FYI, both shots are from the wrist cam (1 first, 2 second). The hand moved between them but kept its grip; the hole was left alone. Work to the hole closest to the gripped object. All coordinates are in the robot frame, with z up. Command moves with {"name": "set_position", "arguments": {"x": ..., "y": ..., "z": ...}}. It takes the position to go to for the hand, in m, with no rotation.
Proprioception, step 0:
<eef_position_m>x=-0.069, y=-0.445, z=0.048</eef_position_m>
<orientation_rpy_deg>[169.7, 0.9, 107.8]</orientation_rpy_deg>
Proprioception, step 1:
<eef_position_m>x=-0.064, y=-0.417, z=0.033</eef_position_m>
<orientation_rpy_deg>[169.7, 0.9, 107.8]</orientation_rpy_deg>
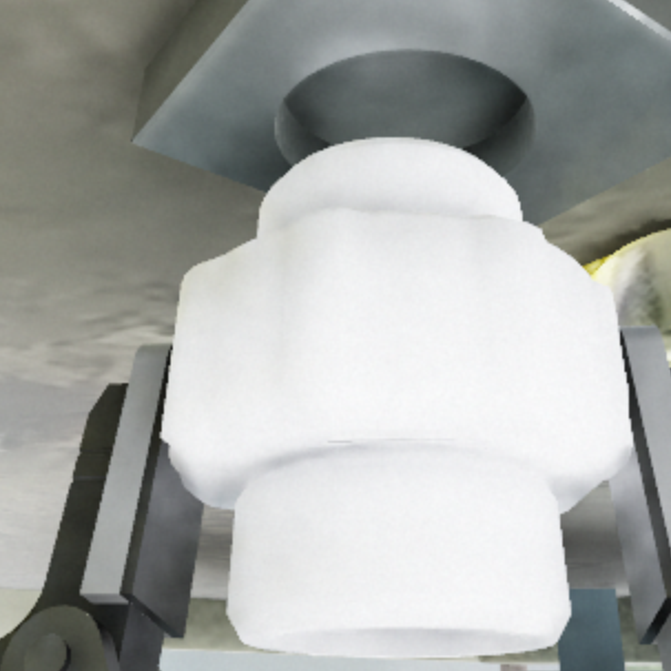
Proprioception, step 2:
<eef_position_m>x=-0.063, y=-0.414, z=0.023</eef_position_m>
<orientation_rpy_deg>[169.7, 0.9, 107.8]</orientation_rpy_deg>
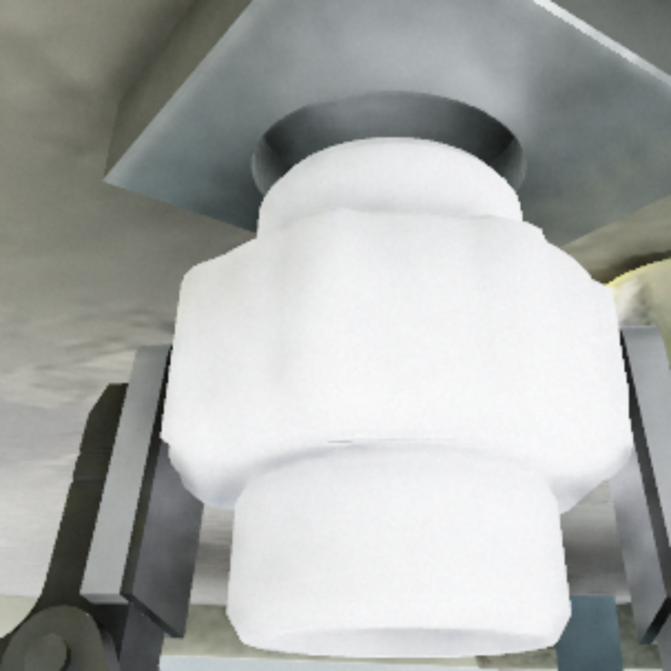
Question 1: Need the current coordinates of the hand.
x=-0.063, y=-0.414, z=0.023
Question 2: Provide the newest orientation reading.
[169.7, 0.9, 107.8]
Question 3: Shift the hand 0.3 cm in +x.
{"name": "set_position", "arguments": {"x": -0.060, "y": -0.414, "z": 0.023}}
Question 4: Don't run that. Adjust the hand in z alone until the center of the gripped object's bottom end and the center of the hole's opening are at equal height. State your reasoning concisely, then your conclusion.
Now at x=-0.063, y=-0.414, z=0.023
Move by x=0.000, y=0.000, z=-0.004
x: -0.063 + 0.000 = -0.063
y: -0.414 + 0.000 = -0.414
z: 0.023 - 0.004 = 0.019
Answer: {"name": "set_position", "arguments": {"x": -0.063, "y": -0.414, "z": 0.019}}
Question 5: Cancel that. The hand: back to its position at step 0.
{"name": "set_position", "arguments": {"x": -0.069, "y": -0.445, "z": 0.048}}
